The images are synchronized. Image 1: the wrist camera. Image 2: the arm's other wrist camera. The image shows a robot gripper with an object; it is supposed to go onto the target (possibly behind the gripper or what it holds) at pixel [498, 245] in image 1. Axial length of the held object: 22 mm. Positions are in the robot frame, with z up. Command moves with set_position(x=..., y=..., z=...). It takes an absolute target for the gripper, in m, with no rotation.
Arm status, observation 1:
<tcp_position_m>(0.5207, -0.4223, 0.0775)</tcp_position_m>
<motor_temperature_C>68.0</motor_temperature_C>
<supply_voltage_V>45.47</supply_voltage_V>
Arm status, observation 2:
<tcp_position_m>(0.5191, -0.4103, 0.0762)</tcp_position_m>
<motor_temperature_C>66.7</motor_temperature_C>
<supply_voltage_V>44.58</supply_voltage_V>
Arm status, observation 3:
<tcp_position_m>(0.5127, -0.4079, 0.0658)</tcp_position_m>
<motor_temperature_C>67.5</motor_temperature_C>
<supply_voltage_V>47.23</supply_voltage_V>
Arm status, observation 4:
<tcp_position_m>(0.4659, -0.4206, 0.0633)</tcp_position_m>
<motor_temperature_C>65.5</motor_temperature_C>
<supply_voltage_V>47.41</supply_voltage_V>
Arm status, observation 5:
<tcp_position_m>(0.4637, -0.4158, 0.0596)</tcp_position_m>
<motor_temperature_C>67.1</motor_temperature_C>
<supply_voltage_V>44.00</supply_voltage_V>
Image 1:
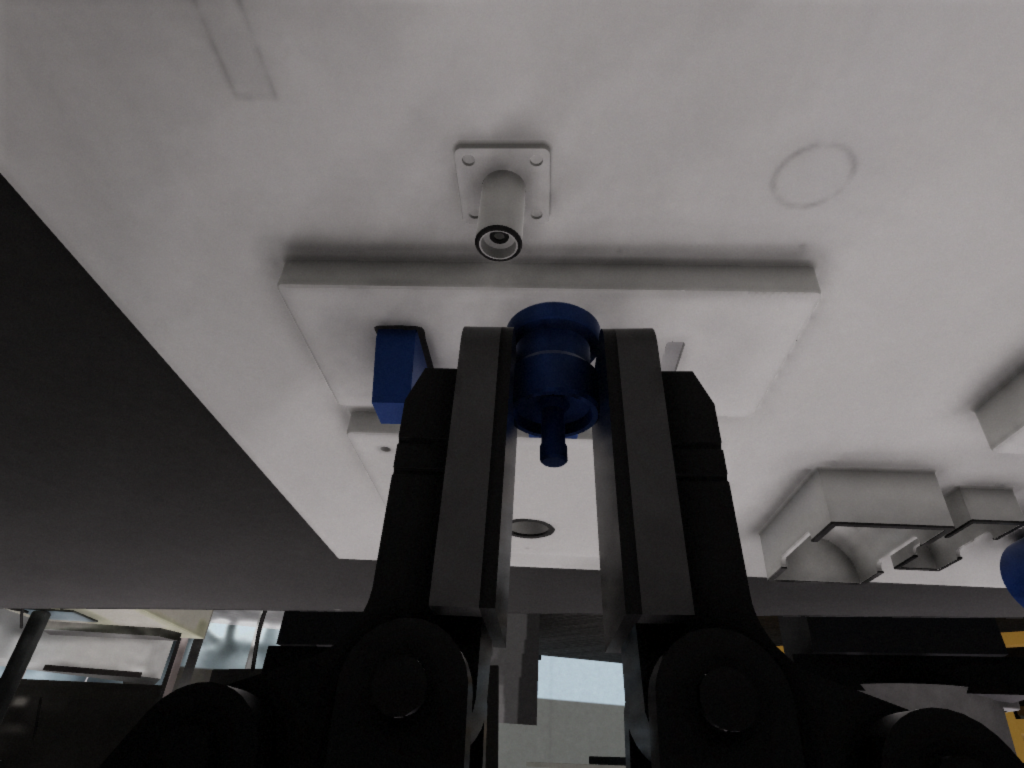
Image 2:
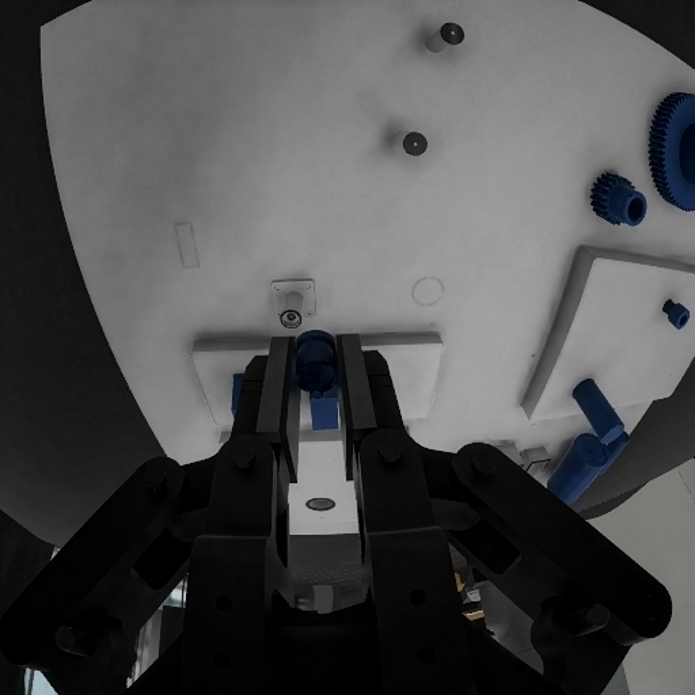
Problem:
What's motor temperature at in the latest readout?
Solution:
67.1 C
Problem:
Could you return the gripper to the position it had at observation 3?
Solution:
set_position(x=0.5127, y=-0.4079, z=0.0658)
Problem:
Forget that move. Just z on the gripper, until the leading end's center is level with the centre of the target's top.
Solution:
set_position(x=0.4637, y=-0.4158, z=0.0382)
